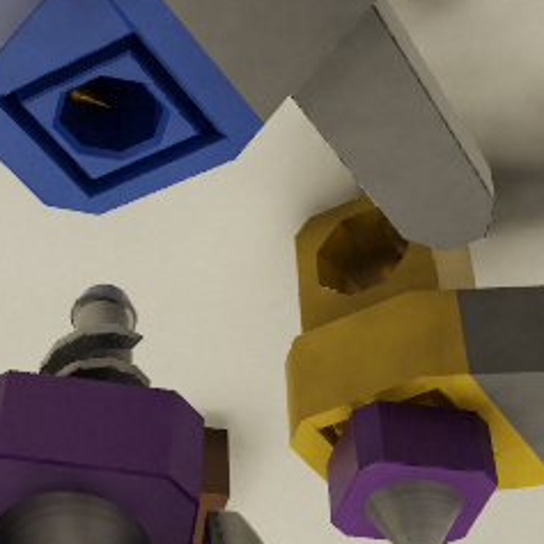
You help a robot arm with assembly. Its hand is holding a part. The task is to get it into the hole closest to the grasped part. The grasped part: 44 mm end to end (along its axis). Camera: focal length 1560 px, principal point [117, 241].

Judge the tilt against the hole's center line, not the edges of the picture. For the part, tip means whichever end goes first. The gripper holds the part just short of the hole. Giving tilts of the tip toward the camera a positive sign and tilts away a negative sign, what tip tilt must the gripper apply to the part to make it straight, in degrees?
+11°
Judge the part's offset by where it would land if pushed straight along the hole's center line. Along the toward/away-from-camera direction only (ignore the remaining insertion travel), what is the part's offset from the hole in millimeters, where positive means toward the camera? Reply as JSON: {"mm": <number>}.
{"mm": 3.1}
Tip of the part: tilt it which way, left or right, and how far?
4° to the left
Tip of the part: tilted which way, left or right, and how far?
4° to the right
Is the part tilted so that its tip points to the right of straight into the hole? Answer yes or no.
yes
